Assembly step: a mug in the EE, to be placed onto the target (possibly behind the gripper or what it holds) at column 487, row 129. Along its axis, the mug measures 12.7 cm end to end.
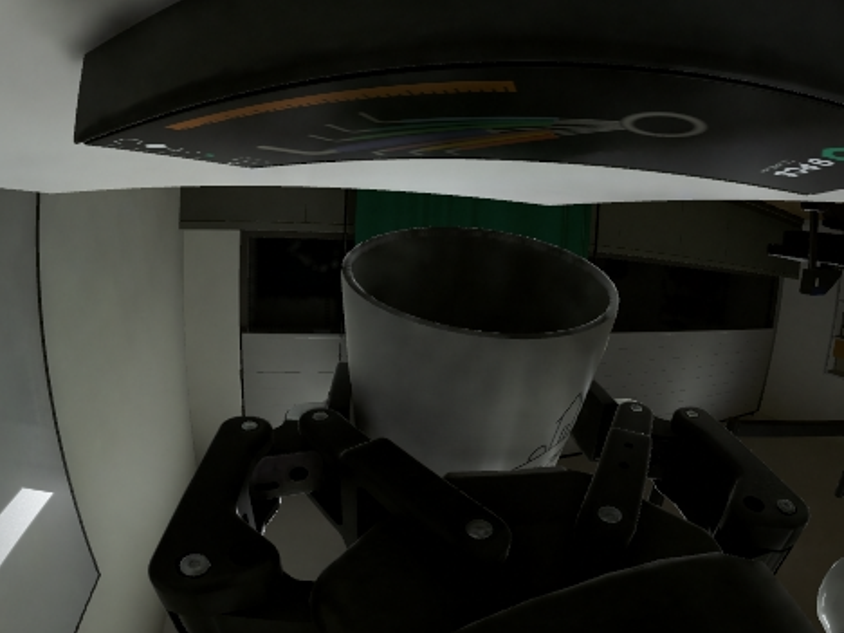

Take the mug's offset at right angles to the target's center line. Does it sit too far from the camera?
Yes.
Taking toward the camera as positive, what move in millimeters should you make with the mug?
15.0 mm
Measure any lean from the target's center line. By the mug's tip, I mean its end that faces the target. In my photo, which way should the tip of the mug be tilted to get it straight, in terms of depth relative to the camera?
Away from the camera
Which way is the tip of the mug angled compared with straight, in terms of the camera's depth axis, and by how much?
Toward the camera, 17°
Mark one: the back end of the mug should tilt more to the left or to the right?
right
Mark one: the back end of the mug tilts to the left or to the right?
left
